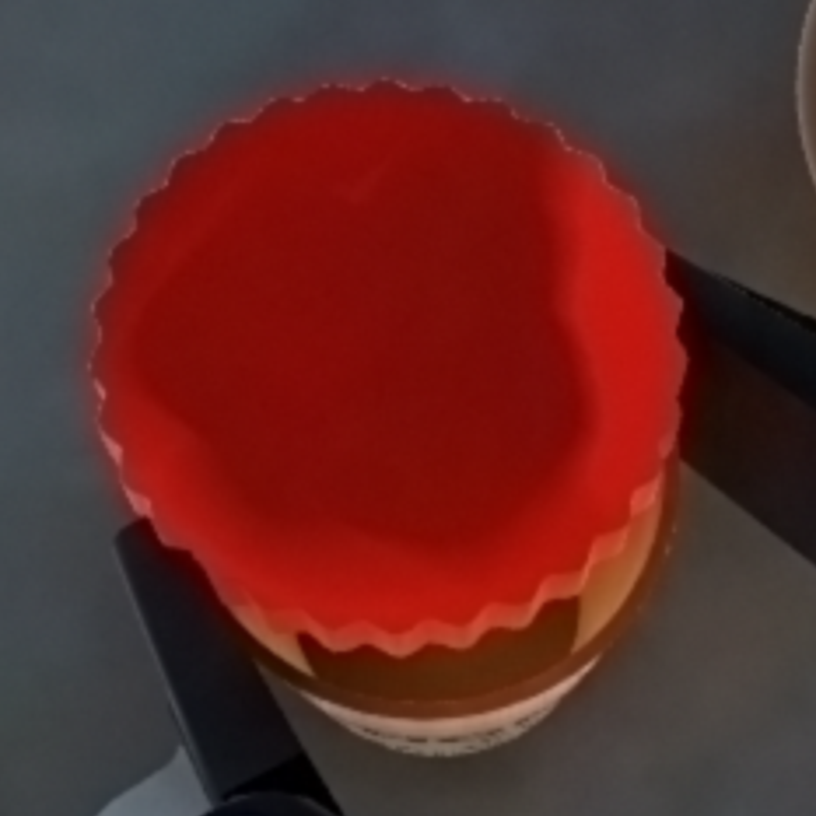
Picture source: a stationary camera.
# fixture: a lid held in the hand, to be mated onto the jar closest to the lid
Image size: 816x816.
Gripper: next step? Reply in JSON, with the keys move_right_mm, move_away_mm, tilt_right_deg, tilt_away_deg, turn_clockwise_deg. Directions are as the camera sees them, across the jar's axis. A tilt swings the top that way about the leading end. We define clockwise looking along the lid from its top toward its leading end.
{"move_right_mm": 1.8, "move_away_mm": -7.4, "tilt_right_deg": -1, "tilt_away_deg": -2, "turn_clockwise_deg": 0}
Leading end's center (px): (389, 371)
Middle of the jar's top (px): (420, 458)
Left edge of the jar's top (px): (159, 478)
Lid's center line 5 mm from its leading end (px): (387, 348)
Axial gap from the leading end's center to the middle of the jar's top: 2 mm
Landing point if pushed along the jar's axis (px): (390, 380)
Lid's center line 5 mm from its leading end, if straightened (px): (386, 350)
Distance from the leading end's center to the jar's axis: 8 mm
